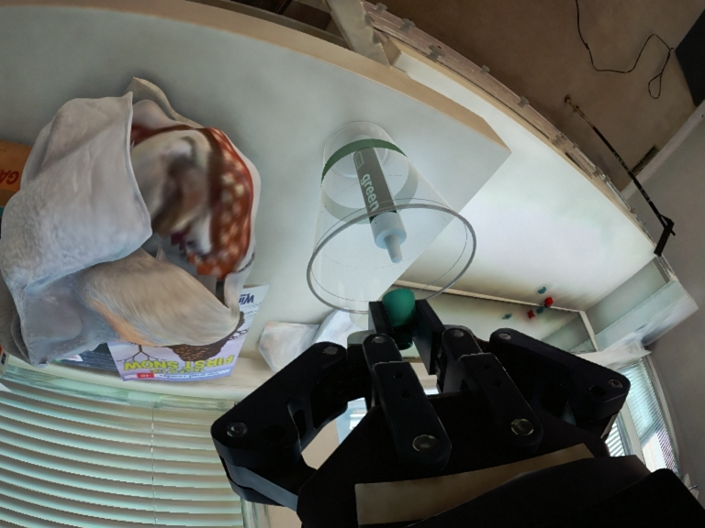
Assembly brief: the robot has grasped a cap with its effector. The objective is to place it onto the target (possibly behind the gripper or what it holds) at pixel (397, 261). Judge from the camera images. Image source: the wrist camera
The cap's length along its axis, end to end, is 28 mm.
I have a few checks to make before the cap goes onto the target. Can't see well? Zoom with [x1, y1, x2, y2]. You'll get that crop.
[340, 250, 450, 360]
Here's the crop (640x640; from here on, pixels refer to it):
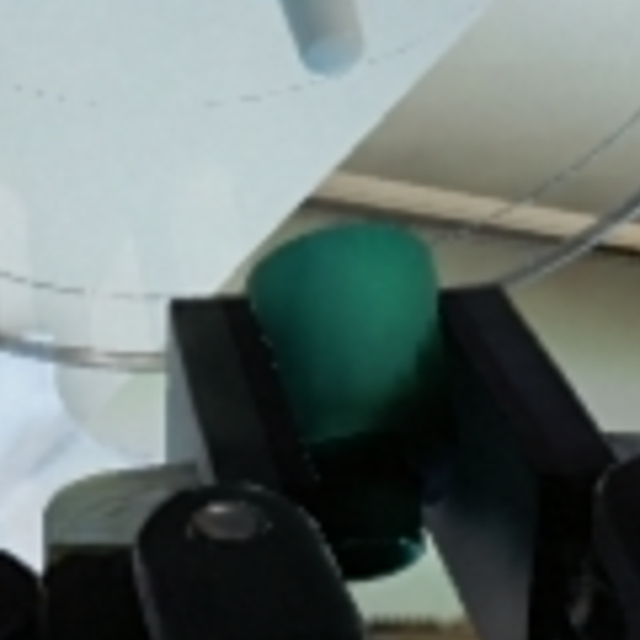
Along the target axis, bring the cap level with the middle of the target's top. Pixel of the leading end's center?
(299, 138)
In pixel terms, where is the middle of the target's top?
(338, 66)
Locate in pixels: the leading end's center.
(337, 272)
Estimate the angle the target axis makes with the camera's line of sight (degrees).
55
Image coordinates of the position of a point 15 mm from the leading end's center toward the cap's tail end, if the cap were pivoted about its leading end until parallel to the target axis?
(378, 421)
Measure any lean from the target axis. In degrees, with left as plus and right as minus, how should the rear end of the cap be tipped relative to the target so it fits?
-8°
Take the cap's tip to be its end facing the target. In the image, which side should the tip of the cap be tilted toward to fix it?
Left
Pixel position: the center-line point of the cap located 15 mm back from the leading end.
(352, 424)
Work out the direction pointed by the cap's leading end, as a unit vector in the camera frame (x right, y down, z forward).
[-0.01, -0.80, 0.60]
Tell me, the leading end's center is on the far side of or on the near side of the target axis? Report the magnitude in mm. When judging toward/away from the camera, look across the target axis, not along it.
9 mm to the far side
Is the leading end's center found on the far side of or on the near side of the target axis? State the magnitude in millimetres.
9 mm to the far side
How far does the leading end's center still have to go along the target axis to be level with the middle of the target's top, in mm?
15 mm
